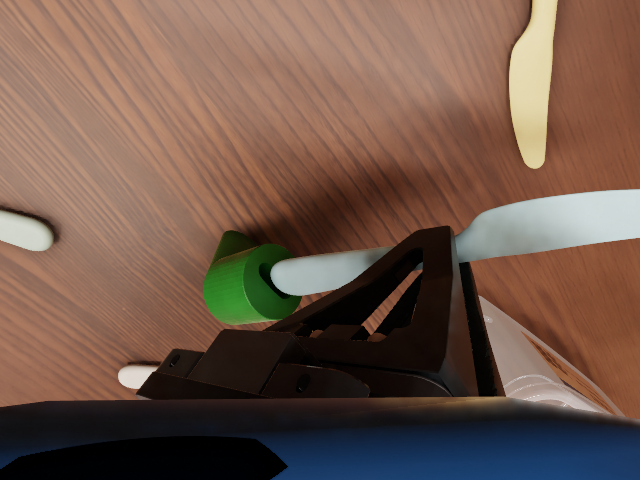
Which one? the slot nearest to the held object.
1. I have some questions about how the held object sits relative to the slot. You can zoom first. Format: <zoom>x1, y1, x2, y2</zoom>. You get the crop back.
<zoom>200, 210, 370, 380</zoom>
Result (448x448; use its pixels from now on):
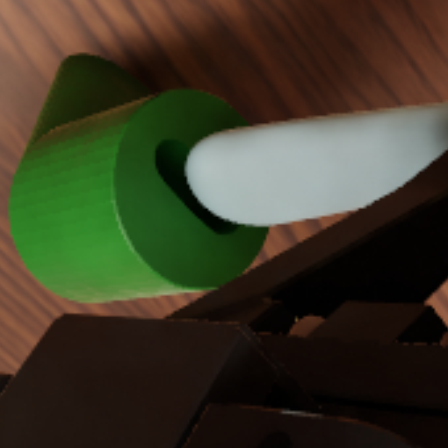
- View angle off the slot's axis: 39°
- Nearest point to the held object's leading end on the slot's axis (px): (199, 187)

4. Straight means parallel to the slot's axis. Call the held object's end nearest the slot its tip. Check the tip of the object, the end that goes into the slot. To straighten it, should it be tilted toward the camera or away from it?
Away from it

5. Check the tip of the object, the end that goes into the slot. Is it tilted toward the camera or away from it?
Toward the camera
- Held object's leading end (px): (197, 187)
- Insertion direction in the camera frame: [-0.69, 0.20, 0.70]
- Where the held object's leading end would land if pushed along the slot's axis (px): (197, 187)
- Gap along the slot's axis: 0 mm

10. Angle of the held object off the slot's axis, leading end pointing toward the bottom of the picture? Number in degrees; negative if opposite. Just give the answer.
-2

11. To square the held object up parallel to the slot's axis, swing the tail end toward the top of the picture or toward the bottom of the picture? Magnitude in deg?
2° up
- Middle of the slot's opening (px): (198, 187)
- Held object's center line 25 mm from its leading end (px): (302, 169)

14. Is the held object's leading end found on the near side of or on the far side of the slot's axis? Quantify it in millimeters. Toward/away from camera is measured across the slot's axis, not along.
0 mm
